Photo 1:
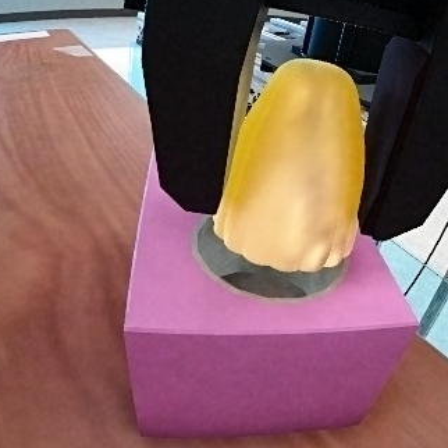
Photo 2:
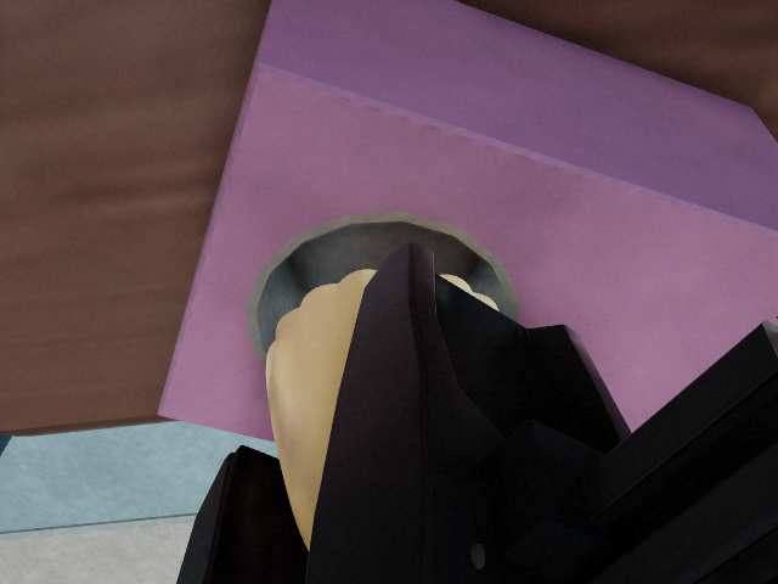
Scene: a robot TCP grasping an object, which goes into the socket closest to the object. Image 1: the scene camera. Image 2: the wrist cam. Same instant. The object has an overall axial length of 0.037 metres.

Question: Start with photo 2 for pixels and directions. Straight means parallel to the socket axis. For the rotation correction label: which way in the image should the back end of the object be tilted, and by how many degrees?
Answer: Left, 3.9°
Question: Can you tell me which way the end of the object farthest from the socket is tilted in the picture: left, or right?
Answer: Right
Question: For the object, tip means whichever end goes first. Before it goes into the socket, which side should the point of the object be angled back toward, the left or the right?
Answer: It should be angled back toward the right.
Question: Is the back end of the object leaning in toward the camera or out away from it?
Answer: away
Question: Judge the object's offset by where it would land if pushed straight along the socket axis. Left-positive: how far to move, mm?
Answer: 0.7 mm
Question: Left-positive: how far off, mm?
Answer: -0.7 mm
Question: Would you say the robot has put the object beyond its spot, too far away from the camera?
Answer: Yes
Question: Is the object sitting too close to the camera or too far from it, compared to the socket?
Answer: Too far
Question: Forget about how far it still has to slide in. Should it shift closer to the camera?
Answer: Yes
